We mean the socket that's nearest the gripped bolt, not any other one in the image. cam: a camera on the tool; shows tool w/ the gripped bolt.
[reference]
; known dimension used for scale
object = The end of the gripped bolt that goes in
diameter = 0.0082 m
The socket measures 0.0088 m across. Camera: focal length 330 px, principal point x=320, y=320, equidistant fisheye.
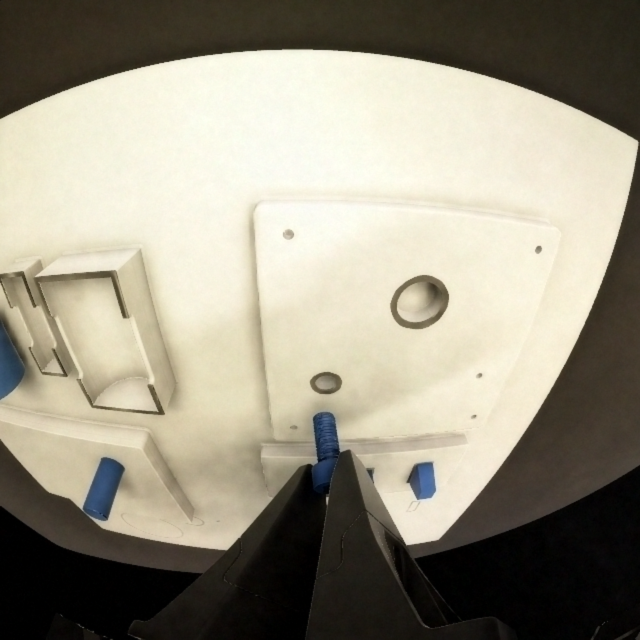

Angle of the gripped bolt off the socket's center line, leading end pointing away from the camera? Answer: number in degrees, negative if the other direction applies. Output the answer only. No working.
-7
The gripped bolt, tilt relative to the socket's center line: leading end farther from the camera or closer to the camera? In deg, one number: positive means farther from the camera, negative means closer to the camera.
-7
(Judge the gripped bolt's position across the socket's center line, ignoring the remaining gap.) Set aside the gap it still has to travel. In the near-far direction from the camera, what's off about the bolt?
It's too far from the camera.
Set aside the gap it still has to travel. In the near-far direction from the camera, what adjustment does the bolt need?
Move it nearer the camera.
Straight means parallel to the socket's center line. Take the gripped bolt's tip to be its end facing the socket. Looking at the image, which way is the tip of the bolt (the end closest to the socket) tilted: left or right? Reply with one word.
left
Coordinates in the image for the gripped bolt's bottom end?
x=323, y=417
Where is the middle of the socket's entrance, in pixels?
x=326, y=383
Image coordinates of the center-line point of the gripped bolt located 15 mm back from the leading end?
x=328, y=453
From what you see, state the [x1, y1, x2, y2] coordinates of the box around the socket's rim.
[315, 375, 337, 391]
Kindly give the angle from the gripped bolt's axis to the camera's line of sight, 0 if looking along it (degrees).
58
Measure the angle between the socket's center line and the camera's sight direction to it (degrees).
45
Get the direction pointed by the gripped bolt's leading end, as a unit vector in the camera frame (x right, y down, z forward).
[-0.10, -0.65, 0.75]
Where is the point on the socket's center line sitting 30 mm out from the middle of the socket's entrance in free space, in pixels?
x=331, y=444
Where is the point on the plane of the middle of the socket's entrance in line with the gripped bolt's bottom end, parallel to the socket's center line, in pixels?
x=321, y=388
